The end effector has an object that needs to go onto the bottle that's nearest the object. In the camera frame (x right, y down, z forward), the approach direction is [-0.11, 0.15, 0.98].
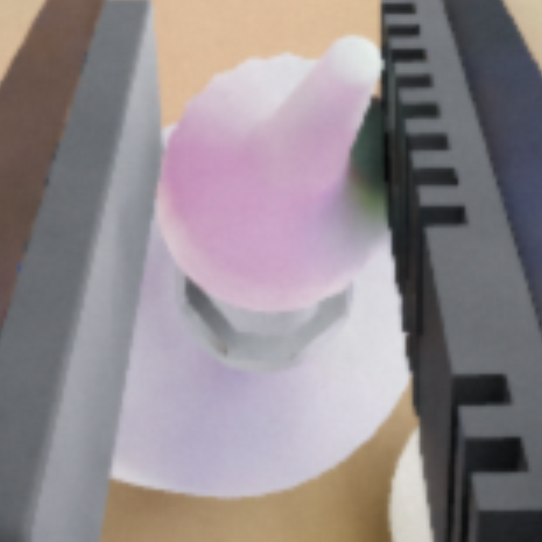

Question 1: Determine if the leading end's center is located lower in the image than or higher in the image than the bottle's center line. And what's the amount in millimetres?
Higher, 4.9 mm
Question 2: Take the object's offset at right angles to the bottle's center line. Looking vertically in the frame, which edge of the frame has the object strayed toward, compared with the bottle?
The top edge
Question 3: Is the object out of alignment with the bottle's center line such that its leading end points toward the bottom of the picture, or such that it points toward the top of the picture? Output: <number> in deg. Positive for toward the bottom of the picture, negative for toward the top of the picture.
0
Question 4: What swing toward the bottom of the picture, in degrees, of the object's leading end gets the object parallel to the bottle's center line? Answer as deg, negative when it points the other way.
0
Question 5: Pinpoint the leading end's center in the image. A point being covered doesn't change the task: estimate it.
[268, 200]
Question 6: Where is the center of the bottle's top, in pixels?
[267, 272]
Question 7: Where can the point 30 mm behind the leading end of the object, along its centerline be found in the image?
[331, 85]
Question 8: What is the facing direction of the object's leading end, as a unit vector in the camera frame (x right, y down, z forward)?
[-0.14, 0.16, 0.98]
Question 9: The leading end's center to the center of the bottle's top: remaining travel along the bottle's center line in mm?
Hard to tell from nearly end-on: probably 0 to 8 mm. A look from the side would settle it.
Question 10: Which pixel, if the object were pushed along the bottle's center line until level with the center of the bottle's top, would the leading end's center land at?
[265, 206]
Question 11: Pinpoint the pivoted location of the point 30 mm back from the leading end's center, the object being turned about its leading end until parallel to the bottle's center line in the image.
[315, 88]
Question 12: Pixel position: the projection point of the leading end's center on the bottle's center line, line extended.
[270, 268]
